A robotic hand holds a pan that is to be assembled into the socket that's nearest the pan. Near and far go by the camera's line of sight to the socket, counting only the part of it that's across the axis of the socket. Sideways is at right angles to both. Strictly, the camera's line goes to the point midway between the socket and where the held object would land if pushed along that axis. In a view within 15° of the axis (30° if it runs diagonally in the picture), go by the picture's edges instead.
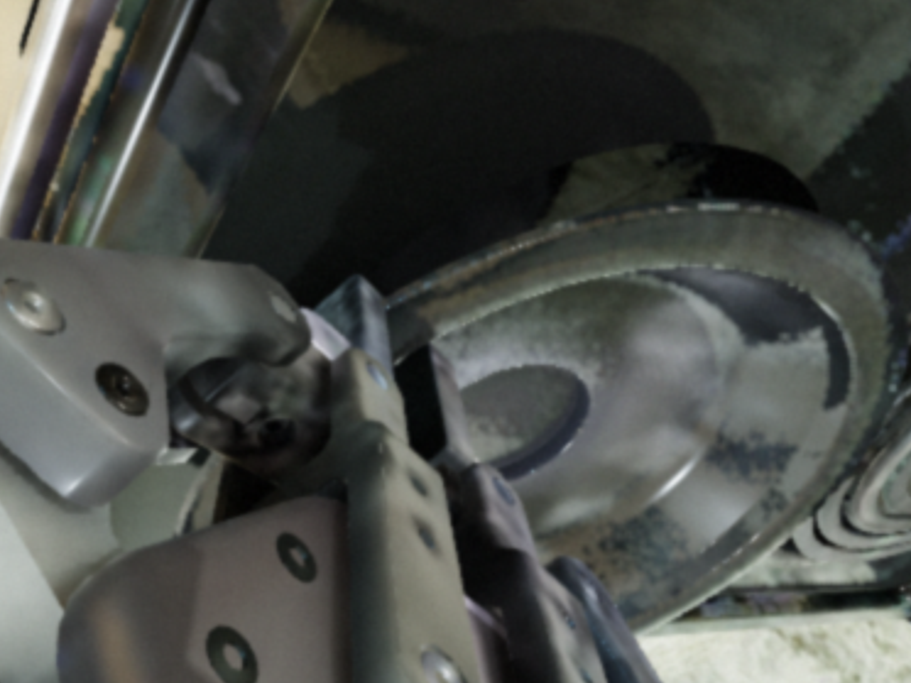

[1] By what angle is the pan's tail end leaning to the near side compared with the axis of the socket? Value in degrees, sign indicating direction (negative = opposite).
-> 5
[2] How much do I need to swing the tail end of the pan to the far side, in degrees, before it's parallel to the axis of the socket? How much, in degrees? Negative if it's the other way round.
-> 5
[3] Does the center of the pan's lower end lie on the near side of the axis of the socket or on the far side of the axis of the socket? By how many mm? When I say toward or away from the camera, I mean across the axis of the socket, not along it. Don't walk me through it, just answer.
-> Near side, 12 mm
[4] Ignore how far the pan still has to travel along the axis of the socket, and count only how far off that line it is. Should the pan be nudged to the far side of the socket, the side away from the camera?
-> Yes
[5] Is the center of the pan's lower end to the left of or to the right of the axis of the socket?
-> Left
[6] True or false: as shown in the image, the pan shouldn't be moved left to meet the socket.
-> True
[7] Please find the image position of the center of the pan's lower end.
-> (496, 418)
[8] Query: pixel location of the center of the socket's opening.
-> (545, 389)
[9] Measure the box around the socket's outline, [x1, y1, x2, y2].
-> [261, 141, 821, 554]
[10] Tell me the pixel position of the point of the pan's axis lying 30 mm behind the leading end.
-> (542, 505)
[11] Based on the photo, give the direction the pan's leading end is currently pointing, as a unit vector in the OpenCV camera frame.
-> [-0.23, -0.65, 0.72]
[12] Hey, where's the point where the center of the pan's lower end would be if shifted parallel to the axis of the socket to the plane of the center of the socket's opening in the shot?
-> (484, 397)
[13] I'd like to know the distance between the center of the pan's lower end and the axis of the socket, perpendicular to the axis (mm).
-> 20 mm
